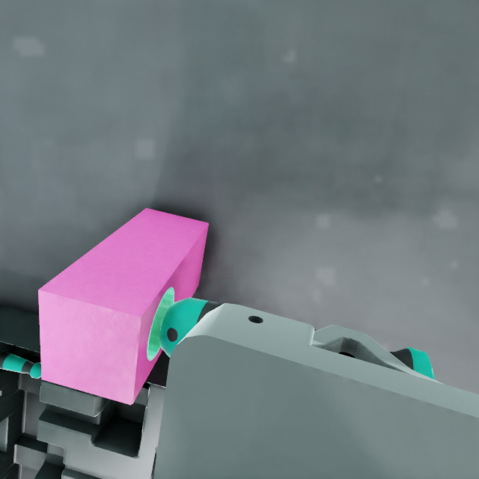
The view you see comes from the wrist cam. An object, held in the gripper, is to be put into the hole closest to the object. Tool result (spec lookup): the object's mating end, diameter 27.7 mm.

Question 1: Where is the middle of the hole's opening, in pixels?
[161, 323]
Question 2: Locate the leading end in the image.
[165, 324]
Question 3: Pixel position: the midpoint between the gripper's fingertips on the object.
[341, 359]
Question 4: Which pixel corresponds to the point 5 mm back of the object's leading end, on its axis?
[175, 327]
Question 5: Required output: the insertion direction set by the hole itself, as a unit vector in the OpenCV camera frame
[-0.97, -0.23, 0.08]
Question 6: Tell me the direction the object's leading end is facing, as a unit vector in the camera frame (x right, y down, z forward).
[-0.97, -0.19, 0.18]
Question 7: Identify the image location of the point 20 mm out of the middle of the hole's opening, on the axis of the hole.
[206, 335]
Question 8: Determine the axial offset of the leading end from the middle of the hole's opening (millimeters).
2.1
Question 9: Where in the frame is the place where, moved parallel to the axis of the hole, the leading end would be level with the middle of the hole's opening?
[160, 323]
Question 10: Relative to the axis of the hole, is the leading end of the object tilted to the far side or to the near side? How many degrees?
6° to the far side
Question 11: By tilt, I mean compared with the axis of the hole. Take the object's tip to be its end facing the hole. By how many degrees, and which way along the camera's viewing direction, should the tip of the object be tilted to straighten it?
6° toward the camera
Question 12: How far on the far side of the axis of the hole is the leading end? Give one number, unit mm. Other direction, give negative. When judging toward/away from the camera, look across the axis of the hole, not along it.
-2.5
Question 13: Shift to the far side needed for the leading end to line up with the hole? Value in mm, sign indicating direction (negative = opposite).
+2.5
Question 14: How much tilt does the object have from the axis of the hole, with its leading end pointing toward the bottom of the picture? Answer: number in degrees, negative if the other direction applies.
+1
